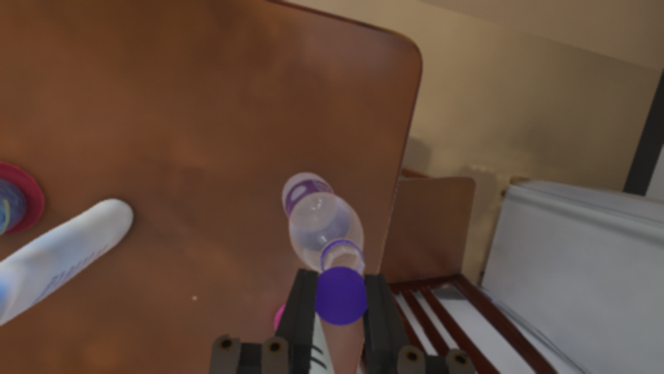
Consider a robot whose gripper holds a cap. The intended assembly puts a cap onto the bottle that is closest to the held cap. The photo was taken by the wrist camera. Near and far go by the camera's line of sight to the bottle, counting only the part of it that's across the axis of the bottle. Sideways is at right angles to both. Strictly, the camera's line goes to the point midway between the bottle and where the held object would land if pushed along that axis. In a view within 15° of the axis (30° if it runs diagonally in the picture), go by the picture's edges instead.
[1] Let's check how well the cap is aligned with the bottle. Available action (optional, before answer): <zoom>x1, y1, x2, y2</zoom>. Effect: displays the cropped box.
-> <zoom>240, 210, 370, 340</zoom>
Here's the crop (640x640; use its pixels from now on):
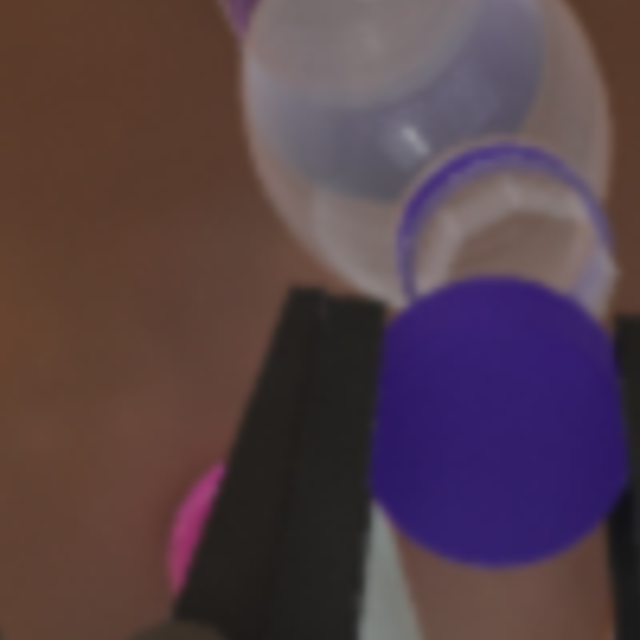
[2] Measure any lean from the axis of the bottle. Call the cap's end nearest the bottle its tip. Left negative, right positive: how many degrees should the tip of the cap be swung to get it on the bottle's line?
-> -12°
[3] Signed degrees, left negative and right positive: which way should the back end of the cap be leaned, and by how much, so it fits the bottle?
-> +12°
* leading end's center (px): x=494, y=396
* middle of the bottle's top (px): x=524, y=289
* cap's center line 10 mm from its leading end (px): x=495, y=443
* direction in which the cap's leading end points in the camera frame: [0.02, -0.21, 0.98]
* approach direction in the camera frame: [-0.21, -0.21, 0.96]
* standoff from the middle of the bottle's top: 21.5 mm
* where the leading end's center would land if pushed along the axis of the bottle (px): x=457, y=312
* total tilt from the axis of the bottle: 13°
